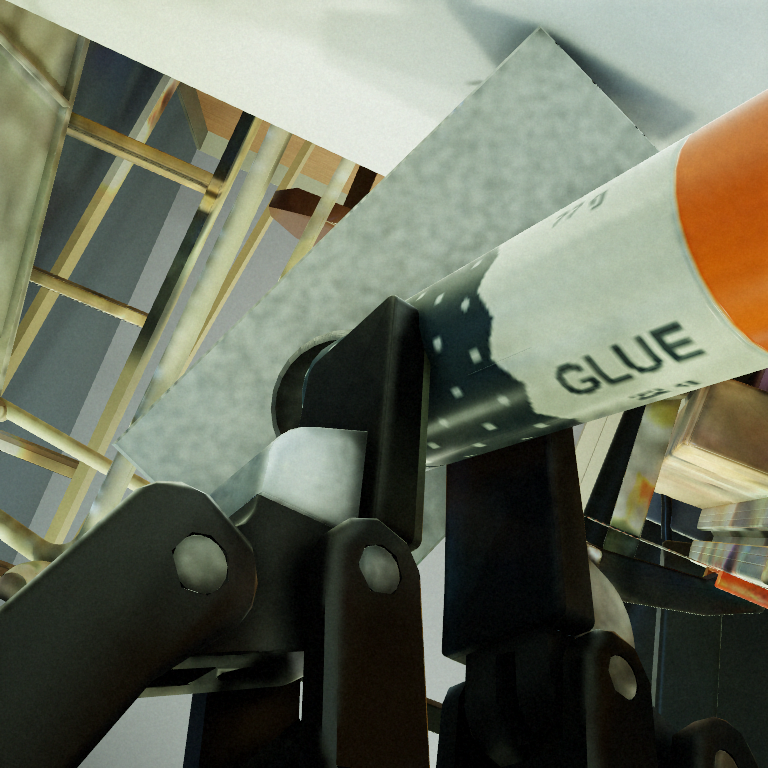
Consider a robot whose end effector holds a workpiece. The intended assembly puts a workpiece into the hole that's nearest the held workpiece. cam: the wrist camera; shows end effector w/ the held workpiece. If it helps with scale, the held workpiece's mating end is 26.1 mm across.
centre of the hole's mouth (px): (351, 409)
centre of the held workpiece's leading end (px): (365, 410)
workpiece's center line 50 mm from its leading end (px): (583, 309)
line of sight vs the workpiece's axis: 37.1°
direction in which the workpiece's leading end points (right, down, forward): [-0.57, 0.28, 0.78]
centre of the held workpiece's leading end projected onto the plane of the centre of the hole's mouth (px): (358, 409)
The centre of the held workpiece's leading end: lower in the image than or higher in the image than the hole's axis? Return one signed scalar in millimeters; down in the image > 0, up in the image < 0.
0.1
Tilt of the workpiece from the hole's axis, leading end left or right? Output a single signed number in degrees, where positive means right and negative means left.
-29.1
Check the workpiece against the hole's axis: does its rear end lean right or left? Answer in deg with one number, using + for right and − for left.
29.1
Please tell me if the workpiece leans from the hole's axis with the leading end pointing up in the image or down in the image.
down
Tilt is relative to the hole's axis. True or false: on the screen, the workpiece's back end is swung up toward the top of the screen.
True
